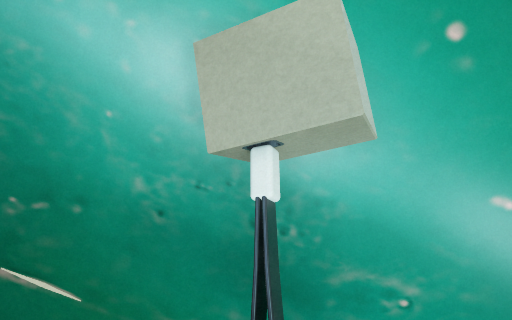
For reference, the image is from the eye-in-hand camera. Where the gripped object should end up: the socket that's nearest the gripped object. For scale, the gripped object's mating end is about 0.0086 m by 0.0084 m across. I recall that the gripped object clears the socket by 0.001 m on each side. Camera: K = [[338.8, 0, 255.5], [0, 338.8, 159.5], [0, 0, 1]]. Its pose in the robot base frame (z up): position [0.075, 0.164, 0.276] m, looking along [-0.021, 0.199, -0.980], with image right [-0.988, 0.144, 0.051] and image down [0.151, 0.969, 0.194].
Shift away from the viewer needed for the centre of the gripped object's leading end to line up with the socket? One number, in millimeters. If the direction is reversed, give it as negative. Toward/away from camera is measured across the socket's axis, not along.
0.1

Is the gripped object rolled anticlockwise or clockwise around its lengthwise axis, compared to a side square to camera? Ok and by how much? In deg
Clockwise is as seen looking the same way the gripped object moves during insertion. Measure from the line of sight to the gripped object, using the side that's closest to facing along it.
Anticlockwise, 24°

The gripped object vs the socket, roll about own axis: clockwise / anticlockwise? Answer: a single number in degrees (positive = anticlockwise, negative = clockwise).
1

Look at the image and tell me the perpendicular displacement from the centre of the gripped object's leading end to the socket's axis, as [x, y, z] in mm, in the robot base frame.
[0.3, 0.0, -0.1]

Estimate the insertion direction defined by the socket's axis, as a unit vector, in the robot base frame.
[0.00, -0.93, -0.36]

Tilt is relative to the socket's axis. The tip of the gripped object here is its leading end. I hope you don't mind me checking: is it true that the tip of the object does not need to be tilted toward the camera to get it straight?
No

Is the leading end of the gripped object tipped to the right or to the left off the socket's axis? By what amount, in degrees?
Right, 8°

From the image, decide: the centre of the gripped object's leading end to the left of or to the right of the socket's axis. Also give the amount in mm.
Right, 0.3 mm
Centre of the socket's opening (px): (263, 146)
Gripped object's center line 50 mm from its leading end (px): (267, 301)
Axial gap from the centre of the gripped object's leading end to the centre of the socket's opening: 0.9 mm
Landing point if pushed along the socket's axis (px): (264, 145)
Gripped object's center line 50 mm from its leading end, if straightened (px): (288, 295)
